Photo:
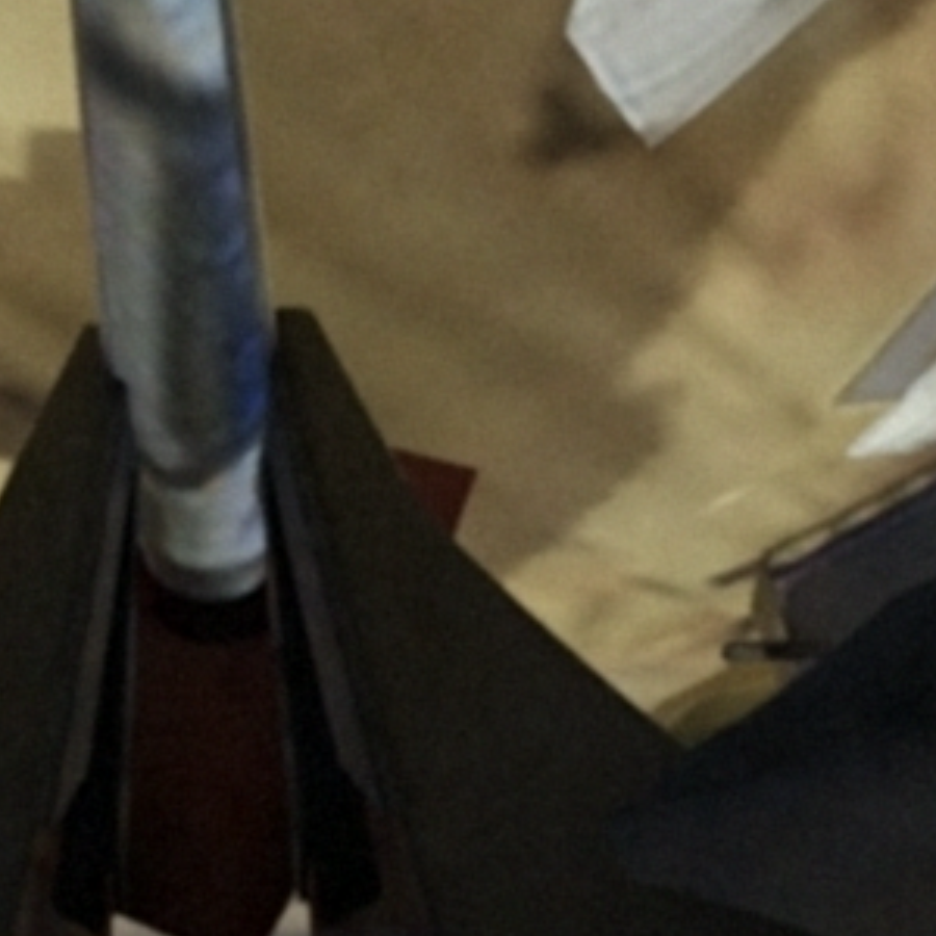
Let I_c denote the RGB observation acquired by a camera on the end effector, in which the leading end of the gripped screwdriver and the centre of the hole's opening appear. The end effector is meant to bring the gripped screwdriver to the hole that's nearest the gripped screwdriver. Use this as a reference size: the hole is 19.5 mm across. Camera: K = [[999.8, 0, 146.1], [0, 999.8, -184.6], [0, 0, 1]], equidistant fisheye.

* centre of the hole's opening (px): (219, 576)
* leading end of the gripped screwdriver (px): (211, 544)
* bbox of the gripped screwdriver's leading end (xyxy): [144, 489, 279, 601]
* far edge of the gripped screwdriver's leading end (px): (205, 489)
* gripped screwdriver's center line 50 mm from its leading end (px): (186, 322)
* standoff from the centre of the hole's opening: 1.1 mm
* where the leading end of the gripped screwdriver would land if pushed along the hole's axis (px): (212, 547)
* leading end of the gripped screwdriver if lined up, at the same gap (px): (218, 573)

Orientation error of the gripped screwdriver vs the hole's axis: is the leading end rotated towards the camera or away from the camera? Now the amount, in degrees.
0 degrees

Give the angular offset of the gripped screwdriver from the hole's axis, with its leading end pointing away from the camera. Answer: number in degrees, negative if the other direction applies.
0

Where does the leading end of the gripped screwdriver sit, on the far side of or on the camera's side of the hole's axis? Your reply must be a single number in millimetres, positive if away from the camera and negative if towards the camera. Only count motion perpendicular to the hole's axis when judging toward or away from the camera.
4.5

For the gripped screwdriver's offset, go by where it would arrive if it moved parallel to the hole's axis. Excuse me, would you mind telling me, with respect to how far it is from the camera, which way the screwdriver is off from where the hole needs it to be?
Too far from the camera

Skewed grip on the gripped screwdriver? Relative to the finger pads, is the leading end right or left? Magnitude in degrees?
right, 3 degrees
